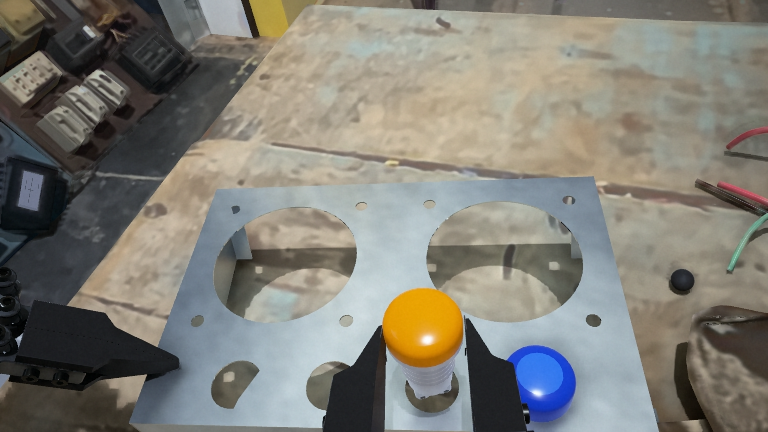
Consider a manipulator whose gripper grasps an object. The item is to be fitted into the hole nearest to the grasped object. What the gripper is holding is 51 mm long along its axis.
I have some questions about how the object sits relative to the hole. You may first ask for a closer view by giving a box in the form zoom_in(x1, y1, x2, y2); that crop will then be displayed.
zoom_in(380, 290, 510, 420)
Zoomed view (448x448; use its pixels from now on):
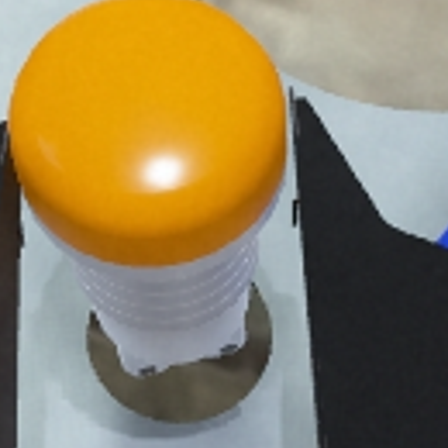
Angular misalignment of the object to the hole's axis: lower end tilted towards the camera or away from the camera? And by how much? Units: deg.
0 degrees
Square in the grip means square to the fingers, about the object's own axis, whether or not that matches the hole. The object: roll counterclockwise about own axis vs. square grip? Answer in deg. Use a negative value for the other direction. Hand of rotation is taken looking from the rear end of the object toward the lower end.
13
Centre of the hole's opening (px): [178, 332]
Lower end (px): [175, 324]
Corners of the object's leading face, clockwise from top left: [104, 295], [218, 264], [247, 354], [129, 386]
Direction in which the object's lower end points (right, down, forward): [0.12, 0.66, 0.74]
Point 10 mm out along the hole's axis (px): [173, 292]
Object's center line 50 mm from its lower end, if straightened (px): [146, 87]
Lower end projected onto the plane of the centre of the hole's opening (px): [176, 334]
